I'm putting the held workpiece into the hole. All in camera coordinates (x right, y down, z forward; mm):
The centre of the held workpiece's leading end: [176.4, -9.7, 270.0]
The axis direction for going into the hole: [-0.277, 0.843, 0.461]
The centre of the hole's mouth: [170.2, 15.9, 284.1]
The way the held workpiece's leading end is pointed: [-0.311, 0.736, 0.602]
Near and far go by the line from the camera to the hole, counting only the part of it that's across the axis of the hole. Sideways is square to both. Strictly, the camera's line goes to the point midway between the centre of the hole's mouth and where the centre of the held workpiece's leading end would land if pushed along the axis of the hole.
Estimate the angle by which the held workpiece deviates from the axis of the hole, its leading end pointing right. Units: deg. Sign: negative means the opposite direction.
-8
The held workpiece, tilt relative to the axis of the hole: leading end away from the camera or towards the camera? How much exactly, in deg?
6° away
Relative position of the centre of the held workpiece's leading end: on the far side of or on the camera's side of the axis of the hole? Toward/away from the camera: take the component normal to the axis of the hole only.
Camera's side
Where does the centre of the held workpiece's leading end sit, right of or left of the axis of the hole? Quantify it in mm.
1.6 mm left
